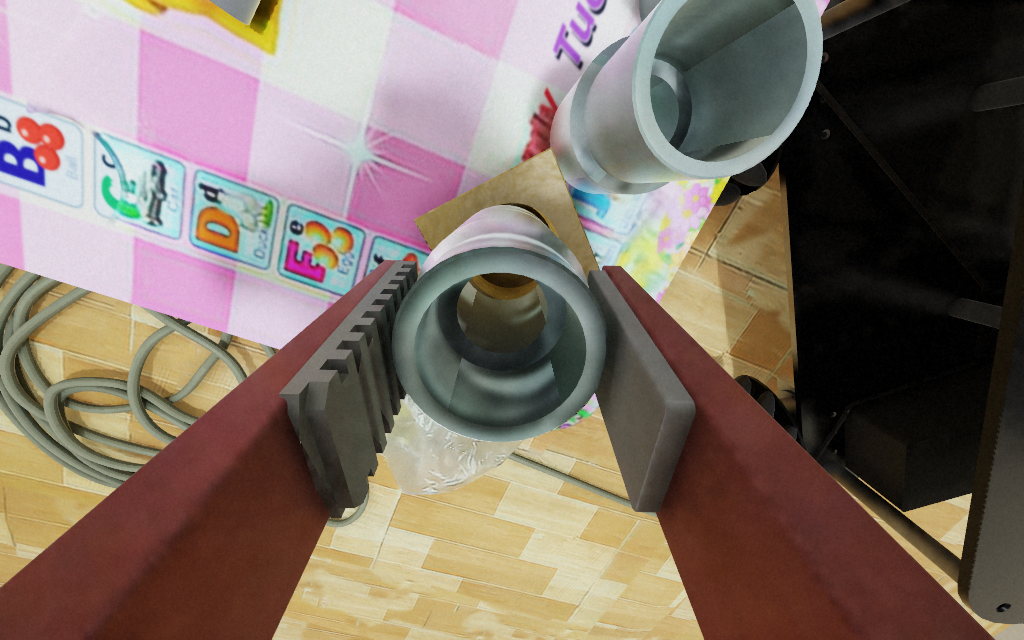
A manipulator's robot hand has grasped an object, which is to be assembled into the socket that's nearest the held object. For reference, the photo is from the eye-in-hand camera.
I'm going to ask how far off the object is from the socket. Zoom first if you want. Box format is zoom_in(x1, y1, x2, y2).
zoom_in(340, 150, 600, 410)
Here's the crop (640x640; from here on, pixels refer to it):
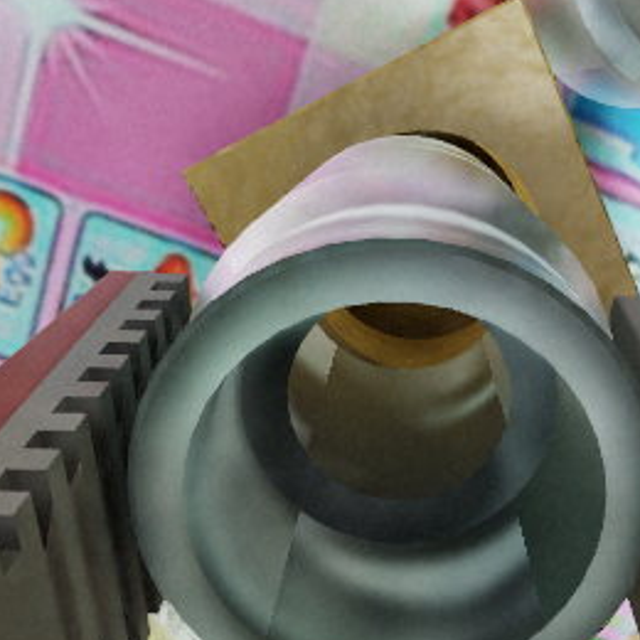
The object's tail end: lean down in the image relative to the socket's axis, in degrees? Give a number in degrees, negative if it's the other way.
1
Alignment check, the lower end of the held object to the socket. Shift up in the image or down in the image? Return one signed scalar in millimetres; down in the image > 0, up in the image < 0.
0.2
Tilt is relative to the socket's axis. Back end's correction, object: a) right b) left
a
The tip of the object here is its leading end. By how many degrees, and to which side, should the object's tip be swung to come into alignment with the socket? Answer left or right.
2 degrees, left
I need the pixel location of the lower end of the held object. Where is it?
(404, 269)
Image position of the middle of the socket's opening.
(424, 256)
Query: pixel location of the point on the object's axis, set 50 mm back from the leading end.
(400, 383)
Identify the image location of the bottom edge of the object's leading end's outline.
(405, 389)
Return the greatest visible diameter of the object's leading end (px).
255 px
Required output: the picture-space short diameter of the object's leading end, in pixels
252 px
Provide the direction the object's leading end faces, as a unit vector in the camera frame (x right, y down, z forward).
[-0.01, -0.36, 0.93]
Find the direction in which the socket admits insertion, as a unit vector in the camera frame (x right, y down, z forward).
[-0.05, -0.35, 0.94]
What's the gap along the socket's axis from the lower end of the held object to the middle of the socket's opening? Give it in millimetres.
Can't tell exactly when looking along the axis: probably 8 to 22 mm. A side view would settle it.
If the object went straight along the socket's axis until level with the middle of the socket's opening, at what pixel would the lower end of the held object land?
(402, 254)
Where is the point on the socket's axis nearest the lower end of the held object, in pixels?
(428, 270)
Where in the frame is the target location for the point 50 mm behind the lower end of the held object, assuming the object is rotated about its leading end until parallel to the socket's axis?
(419, 376)
